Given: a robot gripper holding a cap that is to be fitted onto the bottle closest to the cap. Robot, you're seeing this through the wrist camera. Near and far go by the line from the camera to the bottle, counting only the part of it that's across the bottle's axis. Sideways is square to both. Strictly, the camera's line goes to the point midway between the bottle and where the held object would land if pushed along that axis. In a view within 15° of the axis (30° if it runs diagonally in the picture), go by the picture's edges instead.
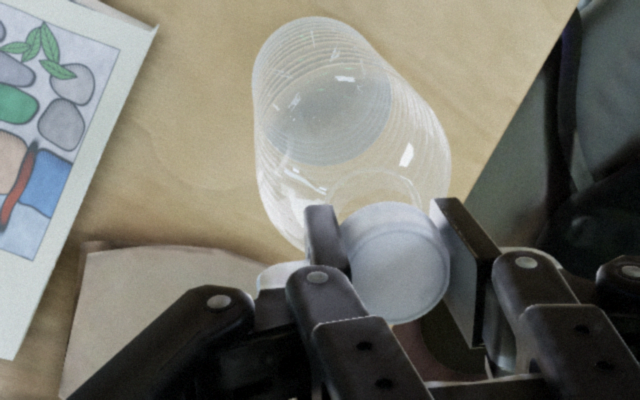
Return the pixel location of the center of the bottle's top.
(372, 216)
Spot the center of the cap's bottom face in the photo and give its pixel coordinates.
(385, 254)
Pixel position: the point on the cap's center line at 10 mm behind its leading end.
(393, 273)
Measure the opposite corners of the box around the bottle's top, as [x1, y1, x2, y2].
[322, 168, 422, 262]
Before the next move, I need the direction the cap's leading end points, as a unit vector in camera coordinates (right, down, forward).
[-0.10, -0.37, 0.92]
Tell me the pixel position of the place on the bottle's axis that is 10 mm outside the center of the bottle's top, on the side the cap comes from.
(379, 232)
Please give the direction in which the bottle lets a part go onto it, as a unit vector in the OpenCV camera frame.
[-0.10, -0.37, 0.92]
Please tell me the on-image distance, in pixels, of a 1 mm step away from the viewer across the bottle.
3.3
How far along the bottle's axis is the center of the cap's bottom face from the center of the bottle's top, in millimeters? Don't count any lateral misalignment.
17.9 mm
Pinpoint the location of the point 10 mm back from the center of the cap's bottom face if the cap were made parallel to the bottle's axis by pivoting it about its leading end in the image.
(393, 273)
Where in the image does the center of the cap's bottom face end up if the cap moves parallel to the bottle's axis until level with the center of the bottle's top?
(372, 224)
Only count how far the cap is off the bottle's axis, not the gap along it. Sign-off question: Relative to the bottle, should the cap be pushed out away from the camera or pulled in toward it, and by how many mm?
In toward the camera, 2.2 mm
